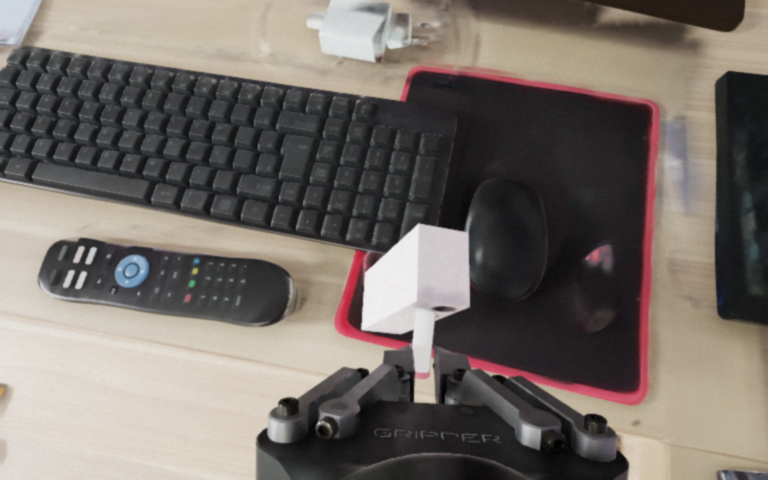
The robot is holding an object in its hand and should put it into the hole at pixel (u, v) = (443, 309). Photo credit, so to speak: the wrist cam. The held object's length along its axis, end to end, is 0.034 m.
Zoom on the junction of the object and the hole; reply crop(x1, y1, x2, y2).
crop(350, 300, 470, 420)
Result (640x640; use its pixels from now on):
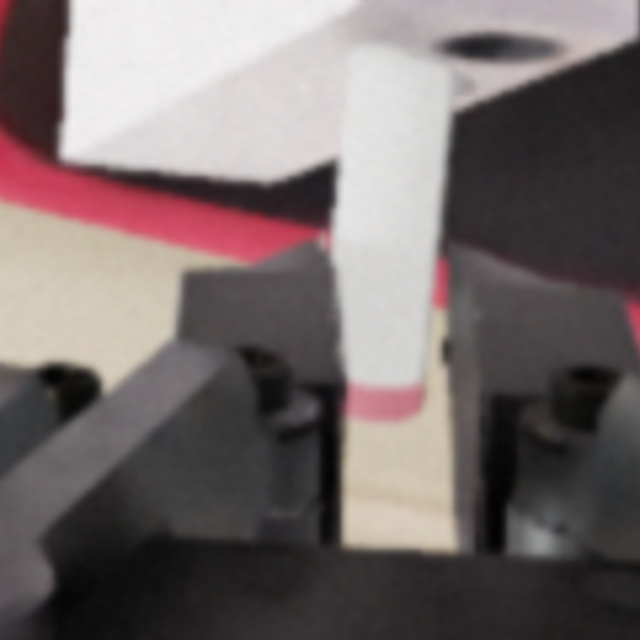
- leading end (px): [404, 49]
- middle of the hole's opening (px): [500, 48]
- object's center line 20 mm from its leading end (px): [382, 263]
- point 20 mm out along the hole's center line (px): [500, 257]
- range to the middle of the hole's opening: 23.9 cm
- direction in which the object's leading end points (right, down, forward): [0.11, -0.99, 0.10]
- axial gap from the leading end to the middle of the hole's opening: 1.9 mm
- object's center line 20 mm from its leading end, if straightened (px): [401, 264]
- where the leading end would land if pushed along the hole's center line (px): [404, 29]

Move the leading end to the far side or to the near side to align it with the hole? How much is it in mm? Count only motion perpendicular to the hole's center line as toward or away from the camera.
Hard to tell from this view: somewhere between 1.0 mm to the near side and 10.0 mm to the far side. A closer look or another angle would help.

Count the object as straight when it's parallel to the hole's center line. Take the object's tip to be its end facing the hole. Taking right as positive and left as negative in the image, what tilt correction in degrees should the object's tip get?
-5°

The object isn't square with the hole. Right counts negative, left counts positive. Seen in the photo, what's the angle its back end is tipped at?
5°

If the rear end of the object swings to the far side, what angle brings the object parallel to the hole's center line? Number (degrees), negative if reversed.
-15
